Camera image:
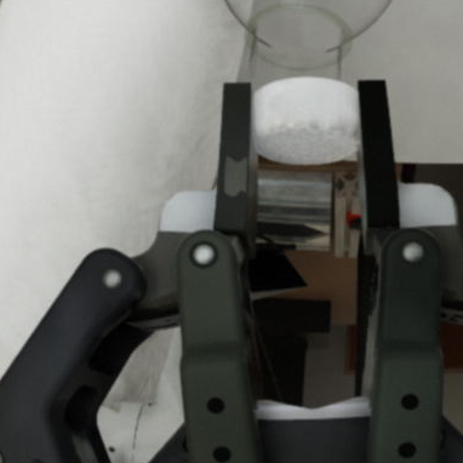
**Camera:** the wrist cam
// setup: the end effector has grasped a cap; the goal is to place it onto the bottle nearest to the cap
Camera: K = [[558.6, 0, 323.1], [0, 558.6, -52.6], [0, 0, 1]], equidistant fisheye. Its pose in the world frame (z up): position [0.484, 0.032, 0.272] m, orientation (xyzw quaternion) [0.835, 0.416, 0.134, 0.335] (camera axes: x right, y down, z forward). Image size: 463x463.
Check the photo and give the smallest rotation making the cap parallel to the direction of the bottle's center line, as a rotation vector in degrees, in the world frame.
[0, -7, 0]
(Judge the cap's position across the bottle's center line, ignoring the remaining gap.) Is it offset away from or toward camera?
Away
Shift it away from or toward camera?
Toward
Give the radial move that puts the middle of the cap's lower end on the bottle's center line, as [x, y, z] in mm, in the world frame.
[-7.3, 1.8, 0.0]
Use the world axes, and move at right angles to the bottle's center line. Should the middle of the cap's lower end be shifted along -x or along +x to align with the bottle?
-x
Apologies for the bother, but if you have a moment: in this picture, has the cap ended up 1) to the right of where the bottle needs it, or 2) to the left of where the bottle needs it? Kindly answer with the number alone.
1
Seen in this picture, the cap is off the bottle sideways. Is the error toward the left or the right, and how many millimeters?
Toward the right, 4 mm
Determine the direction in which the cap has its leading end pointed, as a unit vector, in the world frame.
[-0.12, -0.01, -0.99]
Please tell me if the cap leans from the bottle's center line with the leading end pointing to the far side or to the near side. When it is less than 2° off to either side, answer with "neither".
Near side
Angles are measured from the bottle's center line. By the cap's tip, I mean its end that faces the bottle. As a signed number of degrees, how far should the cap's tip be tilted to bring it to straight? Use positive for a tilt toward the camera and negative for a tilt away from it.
-4.9°
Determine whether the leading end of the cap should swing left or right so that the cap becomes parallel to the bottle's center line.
Right
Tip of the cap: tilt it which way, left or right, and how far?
5.1° to the right
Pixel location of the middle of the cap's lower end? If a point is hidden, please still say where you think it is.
(306, 103)
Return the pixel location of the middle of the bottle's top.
(294, 73)
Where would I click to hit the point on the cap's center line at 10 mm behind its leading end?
(307, 140)
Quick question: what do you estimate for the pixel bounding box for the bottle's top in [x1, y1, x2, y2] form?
[249, 44, 340, 97]
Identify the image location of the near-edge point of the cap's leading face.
(310, 75)
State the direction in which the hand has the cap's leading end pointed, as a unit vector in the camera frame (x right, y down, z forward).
[-0.03, -0.74, 0.68]
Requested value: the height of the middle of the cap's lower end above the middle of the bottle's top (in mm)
4 mm
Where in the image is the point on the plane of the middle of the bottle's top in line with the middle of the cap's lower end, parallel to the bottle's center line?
(307, 89)
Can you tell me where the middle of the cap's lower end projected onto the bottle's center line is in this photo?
(292, 87)
